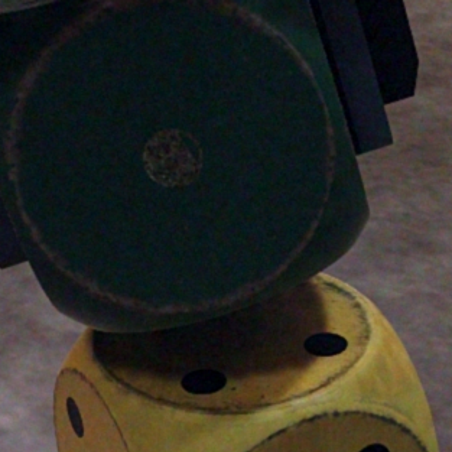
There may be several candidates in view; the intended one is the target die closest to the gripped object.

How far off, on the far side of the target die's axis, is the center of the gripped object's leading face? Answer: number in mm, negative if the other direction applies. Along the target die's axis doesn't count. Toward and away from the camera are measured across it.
3
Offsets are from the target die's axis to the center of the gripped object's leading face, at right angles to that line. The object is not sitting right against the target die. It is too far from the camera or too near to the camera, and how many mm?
Too far from the camera, by 3 mm.
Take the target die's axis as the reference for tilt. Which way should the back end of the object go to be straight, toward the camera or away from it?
Toward the camera, by 13°.
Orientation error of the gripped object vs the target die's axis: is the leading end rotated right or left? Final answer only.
right
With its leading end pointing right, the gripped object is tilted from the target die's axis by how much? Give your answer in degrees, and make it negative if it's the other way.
15
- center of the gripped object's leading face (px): (221, 270)
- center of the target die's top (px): (235, 332)
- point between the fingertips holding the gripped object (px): (185, 161)
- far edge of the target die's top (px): (230, 258)
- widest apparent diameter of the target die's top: 301 px
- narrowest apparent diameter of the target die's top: 158 px
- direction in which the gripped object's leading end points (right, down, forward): [0.29, 0.88, 0.37]
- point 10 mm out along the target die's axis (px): (232, 277)
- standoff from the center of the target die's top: 10 mm
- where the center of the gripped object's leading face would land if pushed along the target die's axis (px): (224, 323)
